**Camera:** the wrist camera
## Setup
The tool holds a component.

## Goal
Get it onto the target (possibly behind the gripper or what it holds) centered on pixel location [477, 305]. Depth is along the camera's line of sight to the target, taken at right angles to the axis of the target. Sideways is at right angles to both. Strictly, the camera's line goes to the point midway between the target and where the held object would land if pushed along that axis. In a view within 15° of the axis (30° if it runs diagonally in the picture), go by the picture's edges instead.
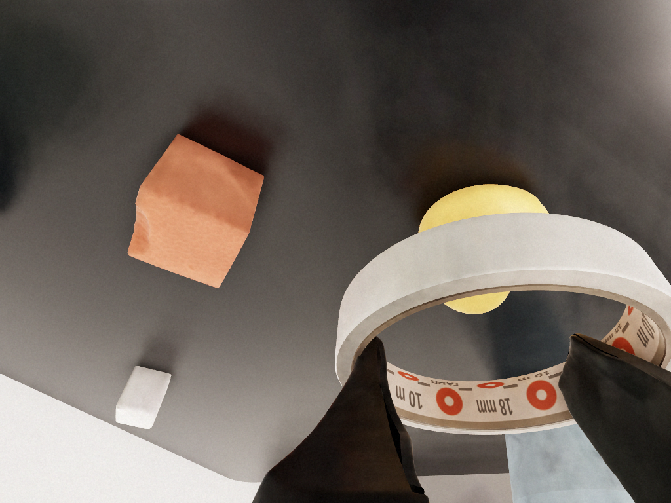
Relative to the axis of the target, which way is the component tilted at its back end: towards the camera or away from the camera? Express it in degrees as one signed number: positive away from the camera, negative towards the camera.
-1
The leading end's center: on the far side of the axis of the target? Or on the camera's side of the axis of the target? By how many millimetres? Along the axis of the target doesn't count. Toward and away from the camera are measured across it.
3.7 mm to the camera's side
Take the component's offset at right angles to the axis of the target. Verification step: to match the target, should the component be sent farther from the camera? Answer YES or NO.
YES
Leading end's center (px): (482, 322)
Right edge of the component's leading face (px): (655, 295)
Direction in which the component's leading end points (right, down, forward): [0.08, -0.70, 0.71]
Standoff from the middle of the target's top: 9.3 mm
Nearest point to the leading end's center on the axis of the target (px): (483, 329)
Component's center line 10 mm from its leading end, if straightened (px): (489, 352)
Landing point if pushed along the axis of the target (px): (475, 298)
